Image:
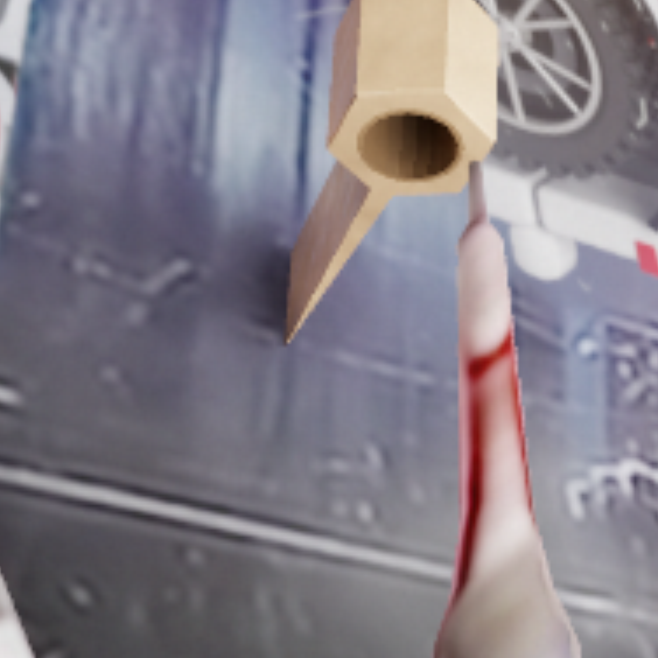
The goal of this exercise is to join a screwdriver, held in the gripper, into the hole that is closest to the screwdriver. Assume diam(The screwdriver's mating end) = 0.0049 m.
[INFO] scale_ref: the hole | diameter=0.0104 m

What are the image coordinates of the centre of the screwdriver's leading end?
(474, 163)
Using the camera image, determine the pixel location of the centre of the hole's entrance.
(410, 147)
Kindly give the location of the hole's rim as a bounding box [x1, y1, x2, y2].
[362, 113, 458, 178]
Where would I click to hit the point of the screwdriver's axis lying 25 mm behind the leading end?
(486, 350)
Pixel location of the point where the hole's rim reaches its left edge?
(362, 144)
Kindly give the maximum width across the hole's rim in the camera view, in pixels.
95
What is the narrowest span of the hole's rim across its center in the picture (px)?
65
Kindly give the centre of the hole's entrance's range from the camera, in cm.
15.8 cm
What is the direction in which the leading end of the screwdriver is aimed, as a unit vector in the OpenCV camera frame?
[-0.05, -0.90, 0.43]
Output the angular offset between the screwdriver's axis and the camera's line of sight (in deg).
46
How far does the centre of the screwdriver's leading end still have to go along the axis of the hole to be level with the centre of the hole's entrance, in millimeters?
2 mm
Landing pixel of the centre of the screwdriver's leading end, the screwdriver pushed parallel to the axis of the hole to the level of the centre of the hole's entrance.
(475, 147)
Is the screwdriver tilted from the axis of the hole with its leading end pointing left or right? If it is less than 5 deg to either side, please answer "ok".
ok
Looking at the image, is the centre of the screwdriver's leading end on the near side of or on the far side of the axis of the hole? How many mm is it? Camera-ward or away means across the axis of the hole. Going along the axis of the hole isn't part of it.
0 mm
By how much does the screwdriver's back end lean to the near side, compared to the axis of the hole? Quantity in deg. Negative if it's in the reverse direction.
5
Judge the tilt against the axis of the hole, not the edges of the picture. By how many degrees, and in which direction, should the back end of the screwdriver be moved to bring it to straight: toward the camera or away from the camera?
5°, away from the camera
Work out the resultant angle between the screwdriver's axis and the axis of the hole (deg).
6
